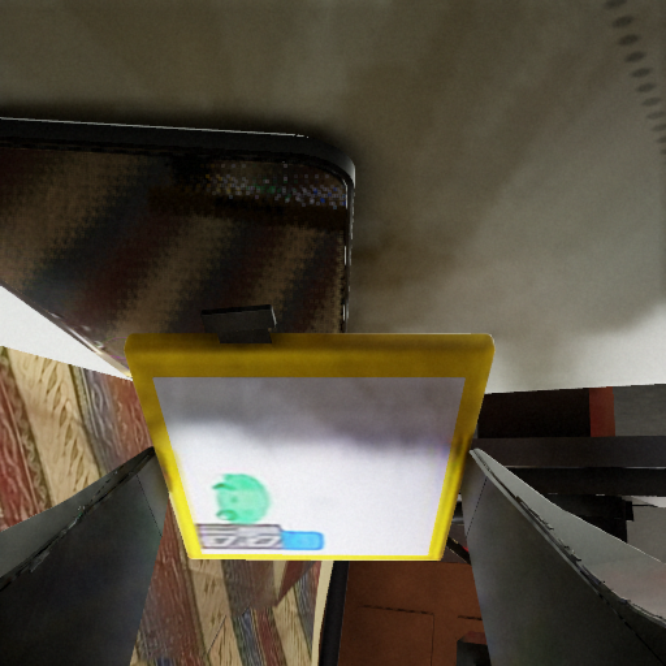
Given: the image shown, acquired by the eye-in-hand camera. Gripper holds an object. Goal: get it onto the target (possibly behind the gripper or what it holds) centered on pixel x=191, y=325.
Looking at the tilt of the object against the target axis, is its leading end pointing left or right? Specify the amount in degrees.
1° right
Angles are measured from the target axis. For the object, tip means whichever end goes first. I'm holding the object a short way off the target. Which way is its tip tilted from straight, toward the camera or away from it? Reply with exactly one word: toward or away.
away
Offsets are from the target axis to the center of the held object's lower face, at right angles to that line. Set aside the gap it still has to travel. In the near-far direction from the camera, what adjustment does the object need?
Move it farther from the camera.
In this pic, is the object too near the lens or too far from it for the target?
Too near
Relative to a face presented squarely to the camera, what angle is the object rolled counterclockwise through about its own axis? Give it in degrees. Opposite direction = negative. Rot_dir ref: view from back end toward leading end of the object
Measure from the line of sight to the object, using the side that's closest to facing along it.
2
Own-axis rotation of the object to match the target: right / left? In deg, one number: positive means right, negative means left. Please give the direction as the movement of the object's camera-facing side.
1
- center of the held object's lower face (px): [312, 458]
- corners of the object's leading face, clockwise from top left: [122, 327], [493, 330], [440, 546], [190, 544]
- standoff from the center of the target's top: 28 mm
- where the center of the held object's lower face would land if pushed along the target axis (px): [321, 333]
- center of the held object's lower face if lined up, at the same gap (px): [175, 449]
